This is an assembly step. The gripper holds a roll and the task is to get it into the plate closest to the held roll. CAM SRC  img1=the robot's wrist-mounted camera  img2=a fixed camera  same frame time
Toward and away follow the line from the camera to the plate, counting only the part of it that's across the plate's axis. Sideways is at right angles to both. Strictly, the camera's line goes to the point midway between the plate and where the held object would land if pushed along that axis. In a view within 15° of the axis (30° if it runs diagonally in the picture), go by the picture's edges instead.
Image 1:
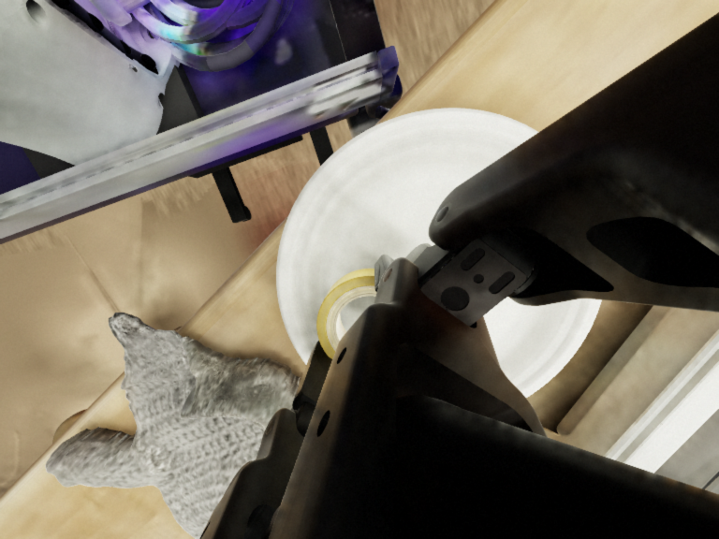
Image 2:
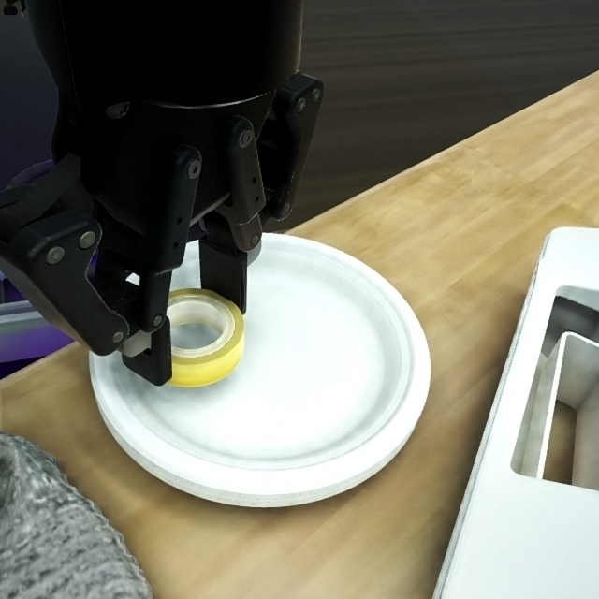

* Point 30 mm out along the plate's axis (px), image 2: (269, 286)
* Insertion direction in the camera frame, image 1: [0.03, -0.22, 0.97]
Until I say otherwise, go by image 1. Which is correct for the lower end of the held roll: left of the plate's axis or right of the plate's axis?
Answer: Left
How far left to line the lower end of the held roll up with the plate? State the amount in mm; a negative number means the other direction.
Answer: -33.5
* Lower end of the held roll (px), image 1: (370, 314)
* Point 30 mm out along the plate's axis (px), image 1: (463, 319)
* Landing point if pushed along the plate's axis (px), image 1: (370, 313)
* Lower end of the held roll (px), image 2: (192, 346)
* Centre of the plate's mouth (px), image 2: (264, 334)
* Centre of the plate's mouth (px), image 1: (438, 291)
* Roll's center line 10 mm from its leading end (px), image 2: (191, 331)
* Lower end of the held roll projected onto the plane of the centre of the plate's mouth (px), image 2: (192, 348)
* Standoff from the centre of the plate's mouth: 1.3 mm
